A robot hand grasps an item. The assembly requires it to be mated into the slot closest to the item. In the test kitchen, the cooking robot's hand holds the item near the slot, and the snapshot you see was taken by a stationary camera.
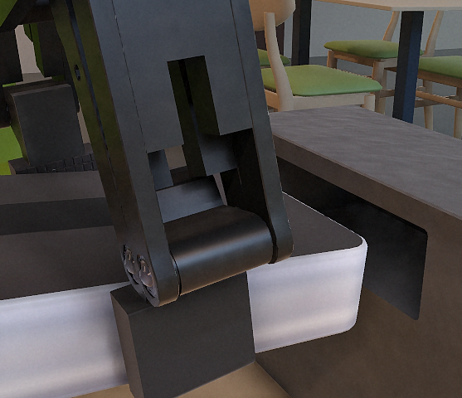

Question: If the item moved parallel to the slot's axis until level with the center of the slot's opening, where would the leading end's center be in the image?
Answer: [332, 225]

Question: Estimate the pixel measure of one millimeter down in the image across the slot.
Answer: 4.2

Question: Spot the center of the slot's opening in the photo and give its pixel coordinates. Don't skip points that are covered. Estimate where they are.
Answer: [332, 225]

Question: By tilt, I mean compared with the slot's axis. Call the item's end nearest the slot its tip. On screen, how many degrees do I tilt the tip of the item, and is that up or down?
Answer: 5°, up

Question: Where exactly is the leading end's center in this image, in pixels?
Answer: [293, 234]

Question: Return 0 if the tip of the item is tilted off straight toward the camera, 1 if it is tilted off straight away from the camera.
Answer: 1

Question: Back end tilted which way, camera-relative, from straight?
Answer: Toward the camera.

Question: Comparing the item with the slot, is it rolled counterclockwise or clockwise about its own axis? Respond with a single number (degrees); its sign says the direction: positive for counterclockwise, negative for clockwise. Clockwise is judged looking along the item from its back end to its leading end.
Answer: 0

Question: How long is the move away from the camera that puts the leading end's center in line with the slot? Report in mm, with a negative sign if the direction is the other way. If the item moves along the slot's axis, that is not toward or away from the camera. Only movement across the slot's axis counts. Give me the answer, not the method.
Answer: 0.0

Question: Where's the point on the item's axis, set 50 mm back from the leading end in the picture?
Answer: [64, 262]

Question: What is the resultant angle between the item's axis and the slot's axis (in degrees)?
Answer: 5°
